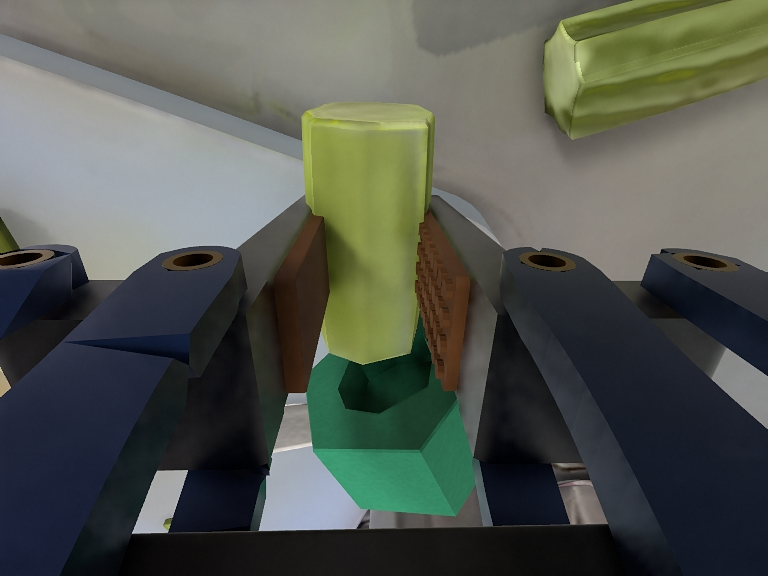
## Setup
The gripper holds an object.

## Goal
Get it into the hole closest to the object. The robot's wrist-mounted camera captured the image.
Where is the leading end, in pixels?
(370, 332)
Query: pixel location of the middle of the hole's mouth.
(385, 369)
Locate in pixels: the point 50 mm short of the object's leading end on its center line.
(372, 172)
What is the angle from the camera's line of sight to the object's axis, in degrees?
49°
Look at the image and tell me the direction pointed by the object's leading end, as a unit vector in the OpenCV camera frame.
[-0.03, 0.82, 0.57]
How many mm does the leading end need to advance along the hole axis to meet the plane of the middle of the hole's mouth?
14.0 mm
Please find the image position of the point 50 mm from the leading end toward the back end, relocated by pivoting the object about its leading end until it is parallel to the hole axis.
(293, 184)
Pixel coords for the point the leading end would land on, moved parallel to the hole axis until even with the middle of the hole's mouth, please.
(386, 362)
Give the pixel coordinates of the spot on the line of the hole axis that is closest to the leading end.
(369, 339)
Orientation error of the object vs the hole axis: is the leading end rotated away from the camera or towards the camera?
Away
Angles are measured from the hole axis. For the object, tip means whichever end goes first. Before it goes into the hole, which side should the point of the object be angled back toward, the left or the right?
It should be angled back toward the right.
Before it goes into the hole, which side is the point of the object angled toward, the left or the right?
It's angled toward the left.
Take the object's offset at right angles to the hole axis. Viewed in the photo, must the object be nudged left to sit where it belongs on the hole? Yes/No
Yes
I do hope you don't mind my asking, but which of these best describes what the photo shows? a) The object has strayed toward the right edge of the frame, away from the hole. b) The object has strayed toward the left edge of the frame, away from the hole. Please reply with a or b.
a
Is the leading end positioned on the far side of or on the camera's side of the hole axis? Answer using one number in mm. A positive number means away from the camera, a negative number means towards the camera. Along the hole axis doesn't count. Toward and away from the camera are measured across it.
2.8
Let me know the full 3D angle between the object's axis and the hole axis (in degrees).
23°
